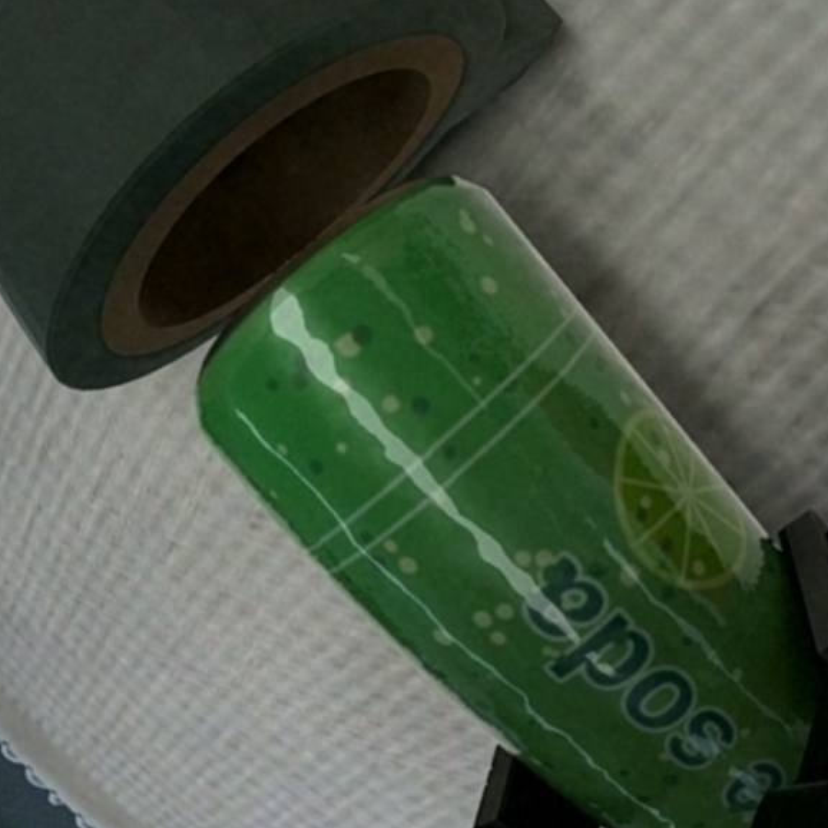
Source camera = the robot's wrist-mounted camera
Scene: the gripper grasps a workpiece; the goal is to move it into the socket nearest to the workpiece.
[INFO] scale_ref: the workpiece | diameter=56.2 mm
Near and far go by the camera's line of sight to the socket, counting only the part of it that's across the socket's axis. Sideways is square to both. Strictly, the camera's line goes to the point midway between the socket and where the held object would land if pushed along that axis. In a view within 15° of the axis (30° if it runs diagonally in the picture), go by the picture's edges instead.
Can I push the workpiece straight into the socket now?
No. Shift the workpiece 4.1 mm right and 7.2 mm to the far side. Then push it straight in.
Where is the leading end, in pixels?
(317,280)
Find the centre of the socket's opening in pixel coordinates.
(288,203)
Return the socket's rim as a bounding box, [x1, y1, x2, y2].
[139, 69, 430, 327]
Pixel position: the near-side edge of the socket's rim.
(248,145)
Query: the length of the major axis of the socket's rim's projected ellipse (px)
373 px
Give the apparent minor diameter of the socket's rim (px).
112 px
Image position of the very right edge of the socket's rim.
(431,91)
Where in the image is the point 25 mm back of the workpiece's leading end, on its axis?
(422,406)
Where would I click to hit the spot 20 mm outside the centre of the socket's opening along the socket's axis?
(363,294)
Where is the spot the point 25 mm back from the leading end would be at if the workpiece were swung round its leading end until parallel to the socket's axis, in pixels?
(424,405)
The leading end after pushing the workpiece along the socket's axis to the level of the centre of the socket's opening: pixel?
(260,209)
